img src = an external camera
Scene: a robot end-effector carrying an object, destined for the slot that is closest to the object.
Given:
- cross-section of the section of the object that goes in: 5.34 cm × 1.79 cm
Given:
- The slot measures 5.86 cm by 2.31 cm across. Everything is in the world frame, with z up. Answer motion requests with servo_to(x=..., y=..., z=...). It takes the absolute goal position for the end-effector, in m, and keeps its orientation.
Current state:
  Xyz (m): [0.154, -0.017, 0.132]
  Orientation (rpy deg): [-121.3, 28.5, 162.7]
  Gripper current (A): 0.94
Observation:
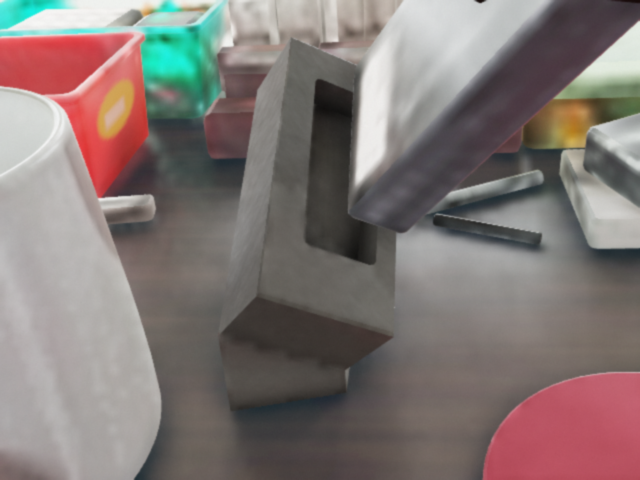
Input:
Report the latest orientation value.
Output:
[-121.3, 28.5, 162.7]
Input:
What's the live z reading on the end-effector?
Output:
0.132
